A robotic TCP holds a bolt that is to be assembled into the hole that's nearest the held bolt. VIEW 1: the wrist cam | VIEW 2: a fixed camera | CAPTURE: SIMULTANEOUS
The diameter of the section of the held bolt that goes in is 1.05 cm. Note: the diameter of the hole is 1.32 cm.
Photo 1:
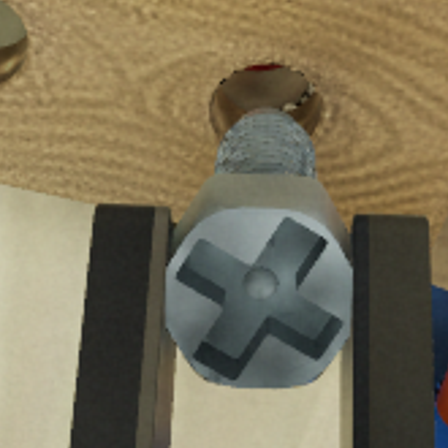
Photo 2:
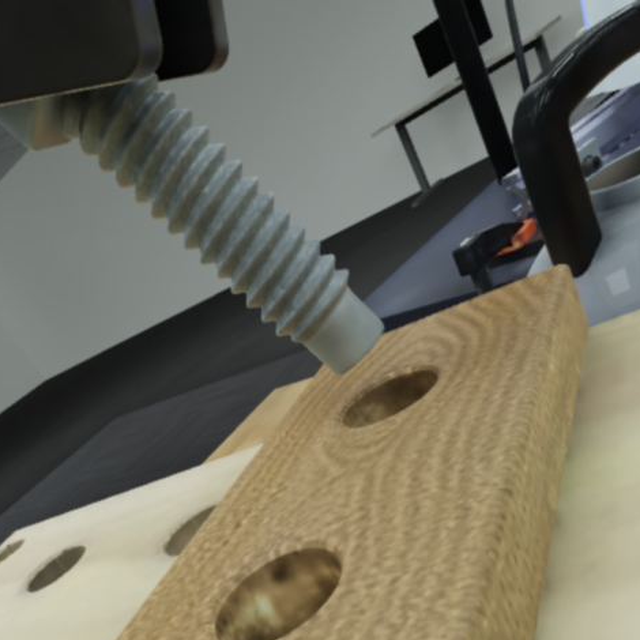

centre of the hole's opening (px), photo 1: [266, 112]
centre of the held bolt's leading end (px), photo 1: [266, 140]
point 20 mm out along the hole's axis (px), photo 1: [264, 209]
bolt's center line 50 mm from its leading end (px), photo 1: [260, 291]
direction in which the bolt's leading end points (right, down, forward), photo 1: [0.01, -0.31, 0.95]
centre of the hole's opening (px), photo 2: [387, 395]
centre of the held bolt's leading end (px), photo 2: [361, 351]
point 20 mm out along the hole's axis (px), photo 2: [313, 250]
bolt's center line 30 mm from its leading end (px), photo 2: [174, 168]
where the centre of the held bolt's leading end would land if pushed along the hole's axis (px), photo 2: [384, 396]
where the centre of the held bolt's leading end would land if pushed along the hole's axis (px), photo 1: [267, 109]
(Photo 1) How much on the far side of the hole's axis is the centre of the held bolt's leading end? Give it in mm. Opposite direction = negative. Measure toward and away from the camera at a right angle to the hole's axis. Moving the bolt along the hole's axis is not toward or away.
0
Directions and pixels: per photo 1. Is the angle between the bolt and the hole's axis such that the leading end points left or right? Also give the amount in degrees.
0°
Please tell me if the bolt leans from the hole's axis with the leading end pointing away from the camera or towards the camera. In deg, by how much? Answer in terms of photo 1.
away, 18°
